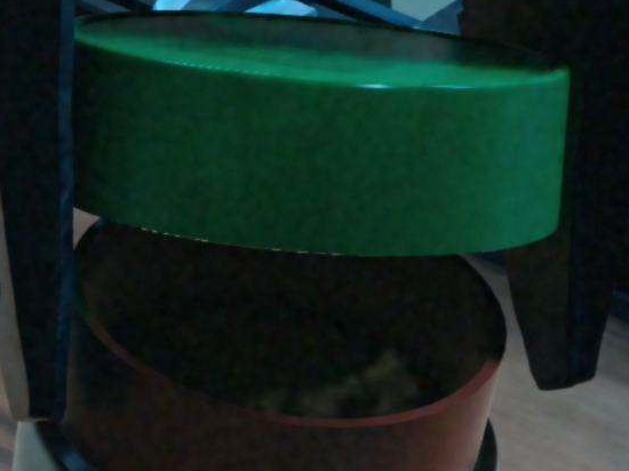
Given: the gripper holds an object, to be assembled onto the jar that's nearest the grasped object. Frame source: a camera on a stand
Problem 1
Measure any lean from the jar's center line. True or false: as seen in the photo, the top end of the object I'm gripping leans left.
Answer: True

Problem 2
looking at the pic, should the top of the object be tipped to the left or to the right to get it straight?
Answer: right

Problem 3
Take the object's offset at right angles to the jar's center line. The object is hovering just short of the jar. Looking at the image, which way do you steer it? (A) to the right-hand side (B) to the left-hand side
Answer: A

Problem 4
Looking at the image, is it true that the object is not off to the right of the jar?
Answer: Yes

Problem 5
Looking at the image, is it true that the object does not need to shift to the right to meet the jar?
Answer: No

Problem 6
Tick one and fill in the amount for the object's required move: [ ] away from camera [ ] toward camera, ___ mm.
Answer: Toward camera, 2.3 mm

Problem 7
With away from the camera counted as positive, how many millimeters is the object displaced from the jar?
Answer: 2.3 mm

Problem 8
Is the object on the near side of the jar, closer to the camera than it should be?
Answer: No

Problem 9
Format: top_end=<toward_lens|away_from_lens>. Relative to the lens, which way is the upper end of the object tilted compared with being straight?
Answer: top_end=away_from_lens

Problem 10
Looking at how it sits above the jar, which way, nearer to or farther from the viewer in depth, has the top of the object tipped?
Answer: Away from the viewer

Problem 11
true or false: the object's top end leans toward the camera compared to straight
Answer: false
